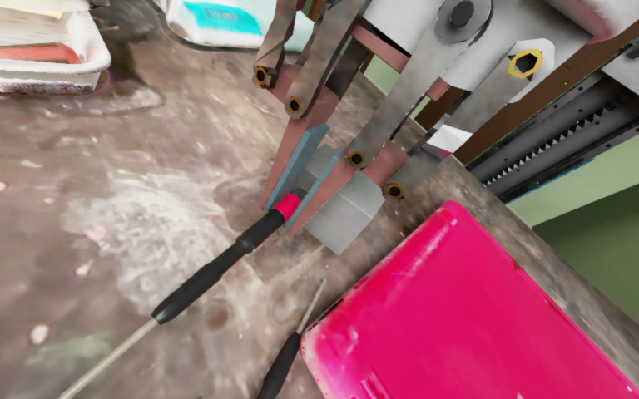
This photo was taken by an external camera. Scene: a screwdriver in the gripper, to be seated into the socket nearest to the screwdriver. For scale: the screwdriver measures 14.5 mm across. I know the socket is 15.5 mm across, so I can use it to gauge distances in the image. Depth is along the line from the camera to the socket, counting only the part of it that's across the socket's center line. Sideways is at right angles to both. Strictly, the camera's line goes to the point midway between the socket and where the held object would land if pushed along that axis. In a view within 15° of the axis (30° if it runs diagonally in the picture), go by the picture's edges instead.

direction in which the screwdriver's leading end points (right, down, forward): [0.52, -0.50, 0.69]
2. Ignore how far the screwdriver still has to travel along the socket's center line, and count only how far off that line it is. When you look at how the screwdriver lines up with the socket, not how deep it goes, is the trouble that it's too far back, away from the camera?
No
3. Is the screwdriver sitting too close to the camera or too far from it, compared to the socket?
Too close
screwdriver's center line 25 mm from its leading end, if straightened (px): (266, 225)
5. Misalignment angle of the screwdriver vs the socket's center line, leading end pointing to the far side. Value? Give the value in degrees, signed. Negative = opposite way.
1
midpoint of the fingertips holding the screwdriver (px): (285, 210)
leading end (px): (293, 202)
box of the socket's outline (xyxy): [292, 187, 311, 207]
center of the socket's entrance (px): (301, 197)
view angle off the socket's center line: 50 degrees
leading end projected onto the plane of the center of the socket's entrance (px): (302, 195)
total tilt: 1 degree
